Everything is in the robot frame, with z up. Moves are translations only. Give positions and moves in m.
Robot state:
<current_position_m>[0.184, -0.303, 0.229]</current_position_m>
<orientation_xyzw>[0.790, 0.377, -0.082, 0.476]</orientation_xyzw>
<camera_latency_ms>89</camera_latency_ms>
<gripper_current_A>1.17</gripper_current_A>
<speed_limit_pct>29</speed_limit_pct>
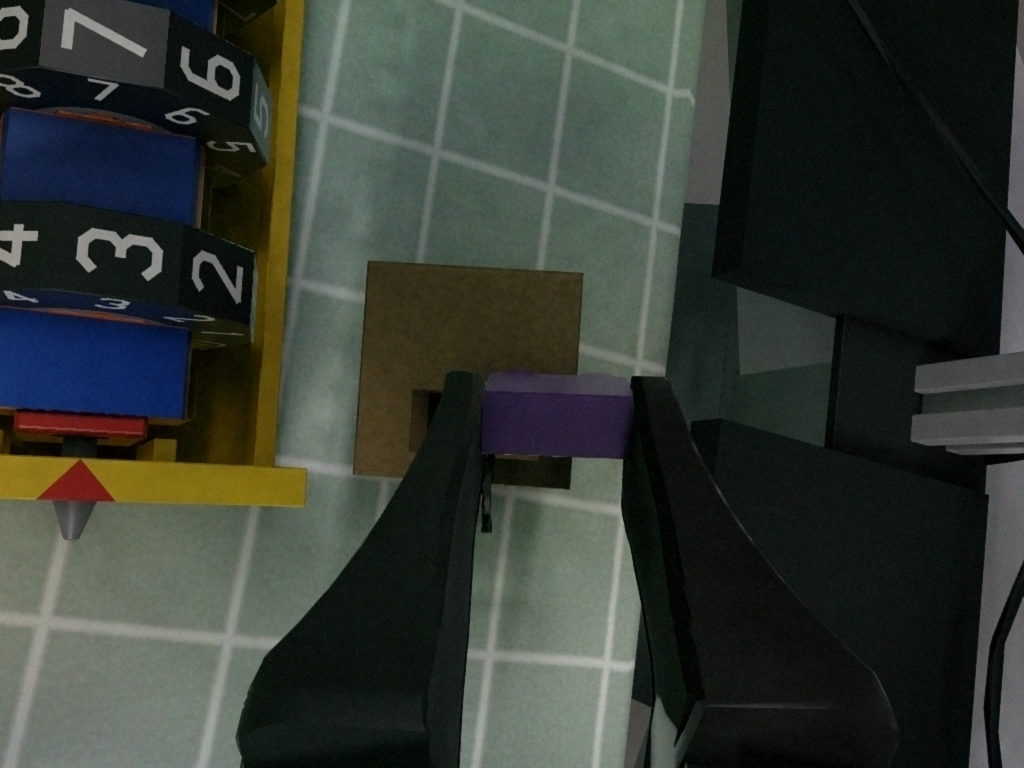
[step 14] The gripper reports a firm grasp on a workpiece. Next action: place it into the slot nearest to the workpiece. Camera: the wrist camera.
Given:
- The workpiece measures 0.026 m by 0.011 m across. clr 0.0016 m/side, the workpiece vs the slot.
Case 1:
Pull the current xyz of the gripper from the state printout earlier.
[0.184, -0.303, 0.229]

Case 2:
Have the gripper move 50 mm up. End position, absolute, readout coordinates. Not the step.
[0.184, -0.303, 0.279]

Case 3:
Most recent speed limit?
29%
